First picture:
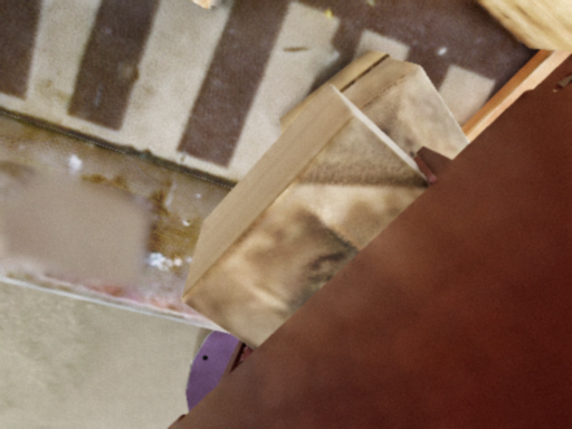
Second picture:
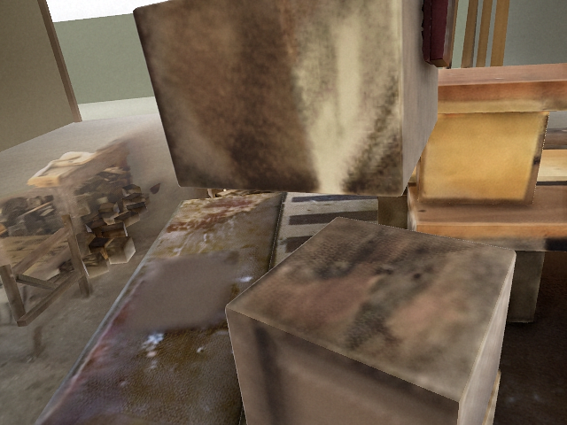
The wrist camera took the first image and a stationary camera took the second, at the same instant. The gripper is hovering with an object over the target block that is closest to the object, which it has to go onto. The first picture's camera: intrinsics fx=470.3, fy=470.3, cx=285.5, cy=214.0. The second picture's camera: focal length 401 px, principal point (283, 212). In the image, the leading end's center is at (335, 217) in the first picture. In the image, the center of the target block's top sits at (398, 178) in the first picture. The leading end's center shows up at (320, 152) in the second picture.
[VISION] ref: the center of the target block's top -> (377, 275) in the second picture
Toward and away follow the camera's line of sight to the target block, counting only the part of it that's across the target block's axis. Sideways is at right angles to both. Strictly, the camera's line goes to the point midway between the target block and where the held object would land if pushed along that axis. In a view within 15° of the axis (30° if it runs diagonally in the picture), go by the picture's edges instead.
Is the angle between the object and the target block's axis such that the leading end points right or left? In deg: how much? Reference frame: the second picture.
2° right

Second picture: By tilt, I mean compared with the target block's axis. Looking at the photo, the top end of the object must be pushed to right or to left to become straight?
right
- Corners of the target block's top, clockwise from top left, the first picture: (289, 164), (420, 63), (502, 192), (379, 275)
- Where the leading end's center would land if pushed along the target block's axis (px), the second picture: (325, 236)

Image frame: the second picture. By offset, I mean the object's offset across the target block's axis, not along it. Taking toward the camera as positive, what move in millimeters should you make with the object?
34 mm
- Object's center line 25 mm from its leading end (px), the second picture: (314, 92)
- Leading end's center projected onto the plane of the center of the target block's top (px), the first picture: (325, 189)
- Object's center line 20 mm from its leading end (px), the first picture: (341, 236)
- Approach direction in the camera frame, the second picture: [0.10, 0.91, 0.40]
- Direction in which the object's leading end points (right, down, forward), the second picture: [0.14, 0.90, 0.41]
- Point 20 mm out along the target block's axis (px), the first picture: (408, 190)

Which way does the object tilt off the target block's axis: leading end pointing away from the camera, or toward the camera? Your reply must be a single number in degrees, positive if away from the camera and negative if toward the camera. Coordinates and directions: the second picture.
+1
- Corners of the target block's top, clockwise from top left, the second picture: (222, 305), (337, 214), (517, 248), (461, 403)

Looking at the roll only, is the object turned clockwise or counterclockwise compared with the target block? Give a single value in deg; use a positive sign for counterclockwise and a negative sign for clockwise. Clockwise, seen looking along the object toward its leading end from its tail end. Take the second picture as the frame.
+11

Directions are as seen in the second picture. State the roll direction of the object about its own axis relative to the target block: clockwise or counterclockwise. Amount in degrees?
11° counterclockwise

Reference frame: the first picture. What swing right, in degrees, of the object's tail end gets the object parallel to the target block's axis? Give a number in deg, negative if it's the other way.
+1

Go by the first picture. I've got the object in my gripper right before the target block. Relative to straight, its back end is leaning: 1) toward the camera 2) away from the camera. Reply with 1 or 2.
2

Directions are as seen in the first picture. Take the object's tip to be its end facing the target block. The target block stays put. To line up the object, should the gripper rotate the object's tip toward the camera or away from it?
Rotate the tip 2° away from the camera.
